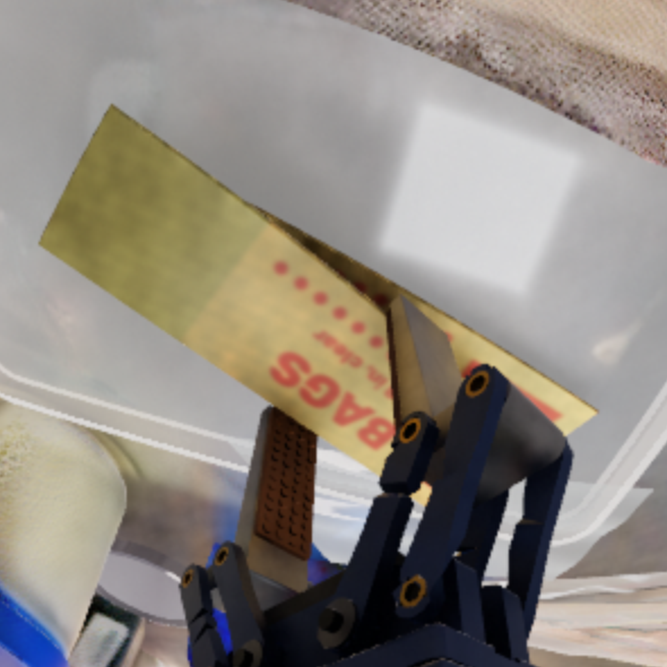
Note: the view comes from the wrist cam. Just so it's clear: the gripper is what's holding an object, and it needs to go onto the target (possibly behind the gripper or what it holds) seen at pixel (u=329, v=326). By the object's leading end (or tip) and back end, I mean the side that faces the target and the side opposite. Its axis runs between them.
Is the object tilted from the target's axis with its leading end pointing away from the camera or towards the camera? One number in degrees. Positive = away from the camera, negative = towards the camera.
4
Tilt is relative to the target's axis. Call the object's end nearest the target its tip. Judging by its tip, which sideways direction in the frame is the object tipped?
Left
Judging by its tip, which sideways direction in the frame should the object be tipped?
Right
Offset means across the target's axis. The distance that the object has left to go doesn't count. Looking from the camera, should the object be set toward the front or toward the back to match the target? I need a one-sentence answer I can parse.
It should be set toward the front.
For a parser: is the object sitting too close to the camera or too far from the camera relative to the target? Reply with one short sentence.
It is too far from the camera.
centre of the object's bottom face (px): [322, 357]
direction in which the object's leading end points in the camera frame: [0.06, -0.67, 0.74]
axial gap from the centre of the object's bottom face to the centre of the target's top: 14.1 mm
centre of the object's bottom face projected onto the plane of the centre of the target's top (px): [331, 332]
